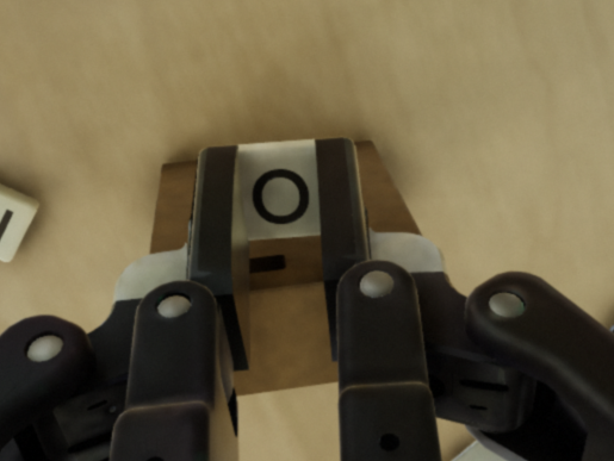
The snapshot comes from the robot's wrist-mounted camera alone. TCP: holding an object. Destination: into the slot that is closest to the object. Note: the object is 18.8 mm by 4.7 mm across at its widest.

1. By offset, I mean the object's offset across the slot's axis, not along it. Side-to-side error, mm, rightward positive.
10.6 mm

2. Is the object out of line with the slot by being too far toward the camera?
Yes

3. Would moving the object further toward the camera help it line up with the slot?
No

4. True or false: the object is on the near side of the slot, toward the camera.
True

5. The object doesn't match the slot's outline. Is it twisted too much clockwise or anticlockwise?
clockwise

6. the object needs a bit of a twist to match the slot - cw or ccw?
ccw
